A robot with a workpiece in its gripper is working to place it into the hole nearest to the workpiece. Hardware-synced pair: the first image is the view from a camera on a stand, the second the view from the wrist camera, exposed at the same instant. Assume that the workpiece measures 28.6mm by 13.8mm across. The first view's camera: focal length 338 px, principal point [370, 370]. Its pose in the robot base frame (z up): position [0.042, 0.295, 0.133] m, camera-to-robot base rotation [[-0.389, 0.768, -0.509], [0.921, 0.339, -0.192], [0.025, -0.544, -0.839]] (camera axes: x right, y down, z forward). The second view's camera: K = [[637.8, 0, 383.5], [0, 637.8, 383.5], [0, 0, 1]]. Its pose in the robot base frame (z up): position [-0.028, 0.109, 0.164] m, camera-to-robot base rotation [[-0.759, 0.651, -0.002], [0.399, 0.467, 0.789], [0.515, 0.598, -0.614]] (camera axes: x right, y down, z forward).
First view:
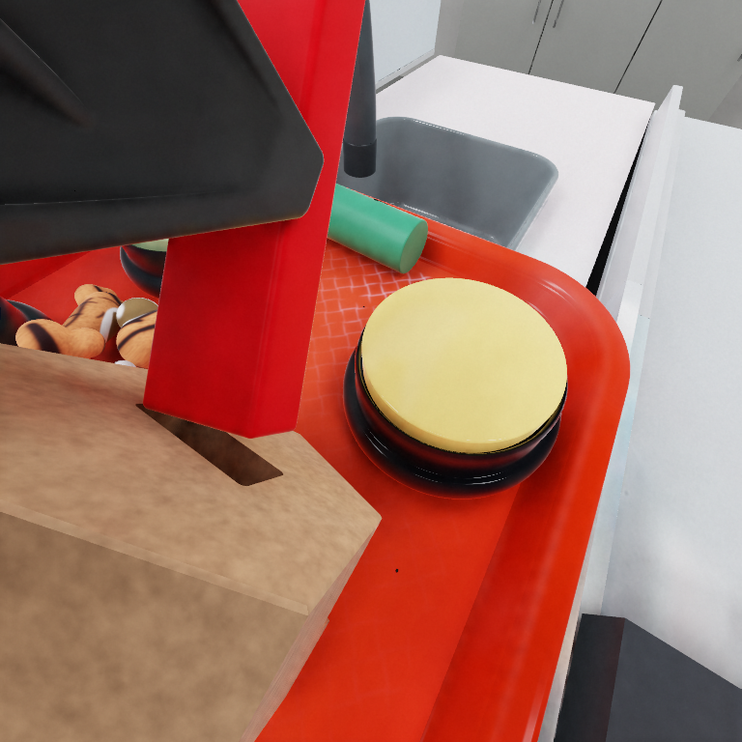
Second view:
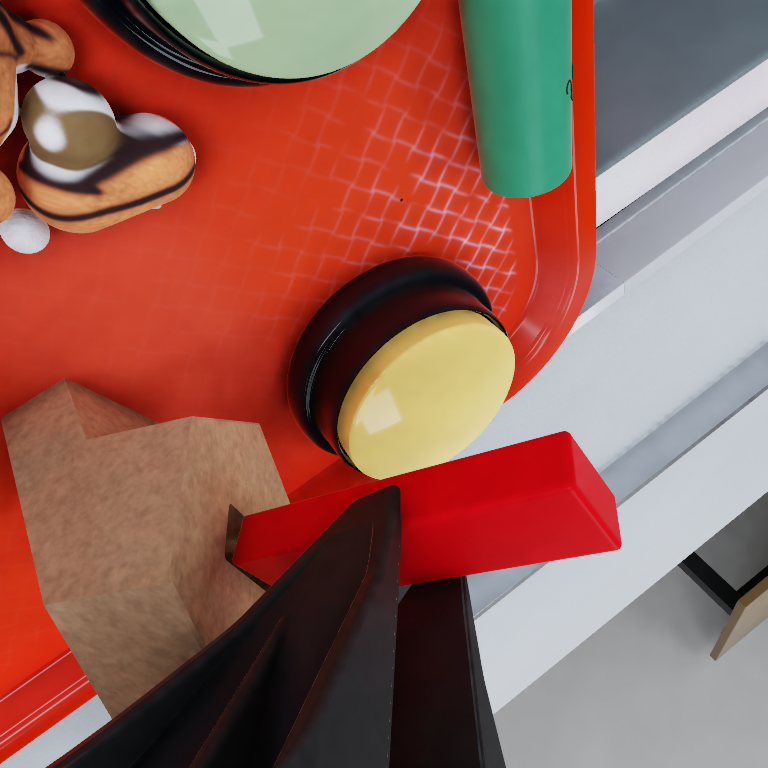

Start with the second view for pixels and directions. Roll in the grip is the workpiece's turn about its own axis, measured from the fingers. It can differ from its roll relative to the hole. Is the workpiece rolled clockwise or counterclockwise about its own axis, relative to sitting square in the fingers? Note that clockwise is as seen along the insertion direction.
Counterclockwise

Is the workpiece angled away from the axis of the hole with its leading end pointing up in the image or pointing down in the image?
Down

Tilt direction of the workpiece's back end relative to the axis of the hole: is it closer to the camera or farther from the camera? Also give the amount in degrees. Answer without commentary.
Closer, 19.8°

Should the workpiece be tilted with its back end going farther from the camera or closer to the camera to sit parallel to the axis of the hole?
Farther

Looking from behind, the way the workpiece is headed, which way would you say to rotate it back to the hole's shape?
Counterclockwise.
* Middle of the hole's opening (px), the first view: [212, 440]
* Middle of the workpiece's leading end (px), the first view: [219, 420]
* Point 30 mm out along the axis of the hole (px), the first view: [282, 316]
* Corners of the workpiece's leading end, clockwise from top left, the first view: [138, 408], [197, 405], [298, 432], [250, 441]
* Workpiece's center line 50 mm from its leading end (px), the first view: [258, 173]
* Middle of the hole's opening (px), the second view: [251, 551]
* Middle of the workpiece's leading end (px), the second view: [271, 560]
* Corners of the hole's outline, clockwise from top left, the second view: [229, 502], [274, 545], [272, 596], [224, 558]
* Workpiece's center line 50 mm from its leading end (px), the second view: [429, 527]
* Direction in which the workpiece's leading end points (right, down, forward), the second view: [-0.83, 0.29, 0.48]
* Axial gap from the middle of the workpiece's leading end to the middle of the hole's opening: 5 mm
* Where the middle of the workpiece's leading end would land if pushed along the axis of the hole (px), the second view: [253, 563]
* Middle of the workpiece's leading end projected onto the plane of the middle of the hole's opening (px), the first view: [206, 444]
